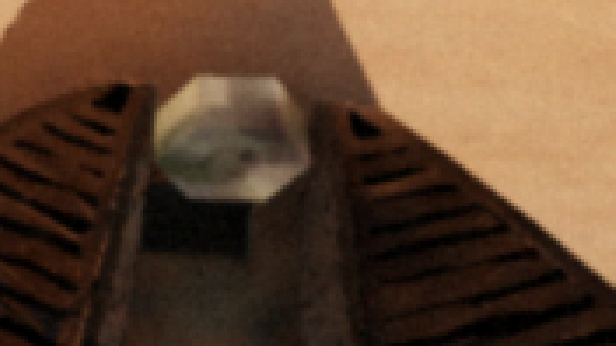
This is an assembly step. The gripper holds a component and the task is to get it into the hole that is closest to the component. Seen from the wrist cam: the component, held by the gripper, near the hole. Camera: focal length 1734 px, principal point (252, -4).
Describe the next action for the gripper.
Swing the component's rear end 2° toward the camera, pivoting on its leading end. Turn it 5° clockwise, as seen from its rear end. Move the component 4.5 mm left and 1.8 mm toward the camera. Then push it straight in.
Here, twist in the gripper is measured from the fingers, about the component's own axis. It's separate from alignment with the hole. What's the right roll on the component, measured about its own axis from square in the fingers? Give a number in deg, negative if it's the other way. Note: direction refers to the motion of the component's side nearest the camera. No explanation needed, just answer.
6
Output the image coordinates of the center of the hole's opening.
(169, 217)
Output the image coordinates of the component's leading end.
(226, 175)
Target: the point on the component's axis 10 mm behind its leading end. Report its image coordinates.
(236, 110)
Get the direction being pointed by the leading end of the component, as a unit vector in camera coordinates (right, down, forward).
[-0.10, 0.61, 0.78]
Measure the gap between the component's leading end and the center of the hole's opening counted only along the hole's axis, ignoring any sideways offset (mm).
5.6 mm
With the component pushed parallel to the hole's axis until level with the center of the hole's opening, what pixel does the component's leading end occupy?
(221, 206)
